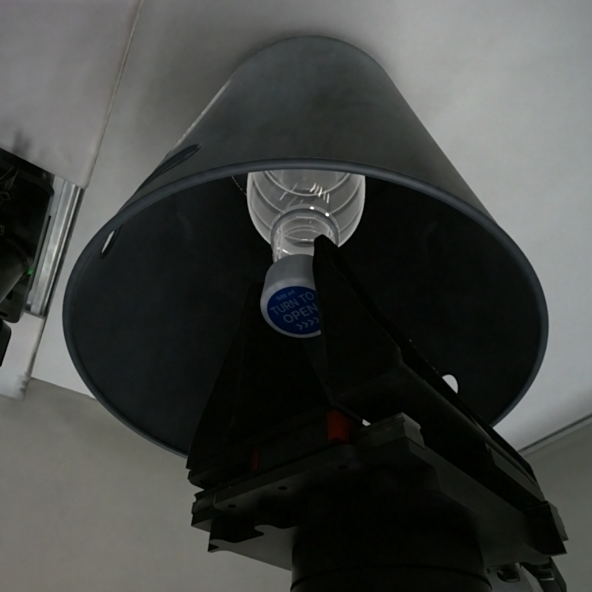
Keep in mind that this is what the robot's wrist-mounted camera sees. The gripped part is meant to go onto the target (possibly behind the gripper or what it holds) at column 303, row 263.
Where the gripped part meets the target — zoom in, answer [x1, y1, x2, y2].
[230, 210, 370, 350]
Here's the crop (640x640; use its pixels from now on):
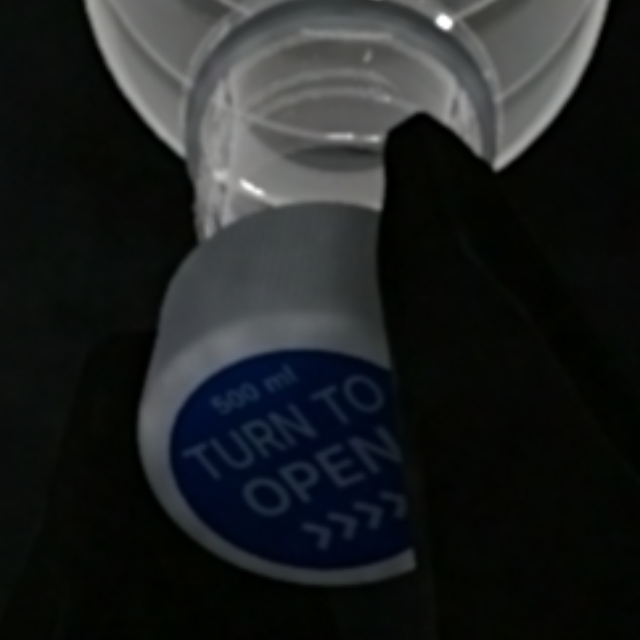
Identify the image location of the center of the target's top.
x=336, y=243
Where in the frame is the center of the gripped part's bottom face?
x=331, y=345
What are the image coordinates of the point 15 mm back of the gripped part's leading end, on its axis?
x=314, y=452
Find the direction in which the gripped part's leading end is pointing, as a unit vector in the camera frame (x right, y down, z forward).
[0.11, -0.62, 0.77]
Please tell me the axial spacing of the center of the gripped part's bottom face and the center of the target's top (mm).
12.4 mm
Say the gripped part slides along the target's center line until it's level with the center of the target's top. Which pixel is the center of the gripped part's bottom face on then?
x=334, y=259
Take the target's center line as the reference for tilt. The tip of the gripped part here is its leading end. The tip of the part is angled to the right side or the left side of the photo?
It is angled to the right side.
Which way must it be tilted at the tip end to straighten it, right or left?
left
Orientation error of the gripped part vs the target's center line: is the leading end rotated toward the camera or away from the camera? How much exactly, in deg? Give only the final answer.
Away, 3 deg
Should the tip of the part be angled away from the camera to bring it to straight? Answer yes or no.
no
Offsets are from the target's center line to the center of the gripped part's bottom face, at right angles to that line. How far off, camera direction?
2.0 mm too far from the camera.
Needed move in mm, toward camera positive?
2.0 mm
